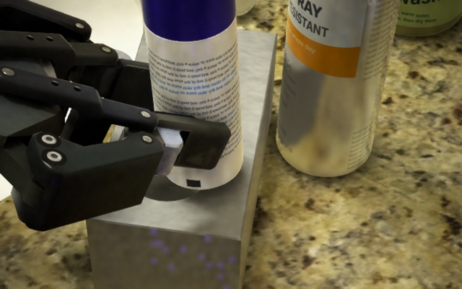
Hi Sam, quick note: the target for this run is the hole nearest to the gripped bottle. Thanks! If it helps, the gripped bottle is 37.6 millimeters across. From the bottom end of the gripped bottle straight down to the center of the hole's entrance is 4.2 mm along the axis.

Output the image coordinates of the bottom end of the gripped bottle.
(202, 164)

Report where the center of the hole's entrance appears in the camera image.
(167, 167)

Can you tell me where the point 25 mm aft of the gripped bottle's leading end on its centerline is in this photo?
(199, 123)

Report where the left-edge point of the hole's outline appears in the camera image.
(123, 167)

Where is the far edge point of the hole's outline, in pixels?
(168, 135)

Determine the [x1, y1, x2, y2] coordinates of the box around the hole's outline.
[123, 135, 211, 201]

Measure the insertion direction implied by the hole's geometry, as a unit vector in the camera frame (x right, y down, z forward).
[-0.02, 0.68, 0.74]

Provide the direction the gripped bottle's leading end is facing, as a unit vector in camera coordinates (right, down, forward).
[0.04, 0.74, 0.67]

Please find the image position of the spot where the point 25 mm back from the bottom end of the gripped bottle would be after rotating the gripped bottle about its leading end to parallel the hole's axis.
(202, 127)

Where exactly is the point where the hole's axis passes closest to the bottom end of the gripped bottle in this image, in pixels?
(167, 161)

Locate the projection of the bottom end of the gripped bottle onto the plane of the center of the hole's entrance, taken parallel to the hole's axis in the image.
(202, 170)

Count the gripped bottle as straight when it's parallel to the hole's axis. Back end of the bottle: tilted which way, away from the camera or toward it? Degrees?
Away from the camera, 6°

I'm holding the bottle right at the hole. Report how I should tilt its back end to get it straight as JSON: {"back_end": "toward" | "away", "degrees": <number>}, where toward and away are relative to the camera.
{"back_end": "toward", "degrees": 6}

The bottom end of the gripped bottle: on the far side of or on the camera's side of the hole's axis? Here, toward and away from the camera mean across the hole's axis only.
Camera's side

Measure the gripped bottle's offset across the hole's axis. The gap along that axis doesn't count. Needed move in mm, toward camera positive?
-2.4 mm

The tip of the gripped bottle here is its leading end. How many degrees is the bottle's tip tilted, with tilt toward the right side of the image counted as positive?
4°
